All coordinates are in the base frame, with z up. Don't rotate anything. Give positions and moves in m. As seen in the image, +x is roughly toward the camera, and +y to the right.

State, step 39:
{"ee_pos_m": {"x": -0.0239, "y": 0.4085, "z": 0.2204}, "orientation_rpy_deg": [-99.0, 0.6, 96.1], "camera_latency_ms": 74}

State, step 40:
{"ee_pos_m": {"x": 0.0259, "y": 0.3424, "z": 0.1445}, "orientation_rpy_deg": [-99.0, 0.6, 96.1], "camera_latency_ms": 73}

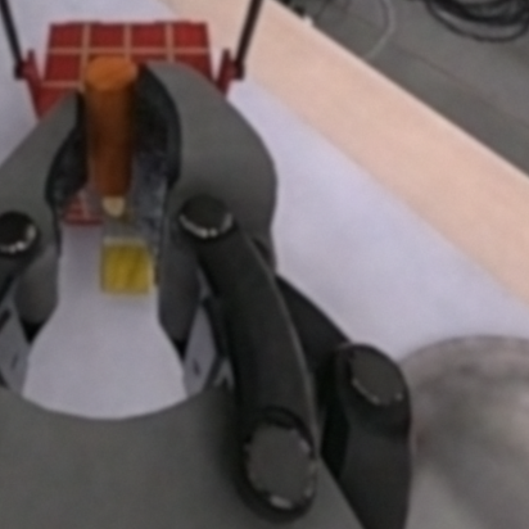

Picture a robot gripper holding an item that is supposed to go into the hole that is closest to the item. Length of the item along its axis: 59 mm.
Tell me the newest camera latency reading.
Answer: 73 ms
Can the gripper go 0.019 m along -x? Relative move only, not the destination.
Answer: {"x": -0.0190, "y": 0.0000, "z": 0.0000}
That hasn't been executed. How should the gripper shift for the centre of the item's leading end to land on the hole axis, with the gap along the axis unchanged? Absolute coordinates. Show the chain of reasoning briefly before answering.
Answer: Now at {"x": 0.0259, "y": 0.3424, "z": 0.1445}
Move by {"x": -0.0070, "y": 0.0035, "z": 0.0000}
x: 0.0259 - 0.0070 = 0.0189
y: 0.3424 + 0.0035 = 0.3459
z: 0.1445 + 0.0000 = 0.1445
Answer: {"x": 0.0189, "y": 0.3459, "z": 0.1445}
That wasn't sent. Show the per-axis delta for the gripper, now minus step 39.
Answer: {"x": 0.0498, "y": -0.0661, "z": -0.0759}
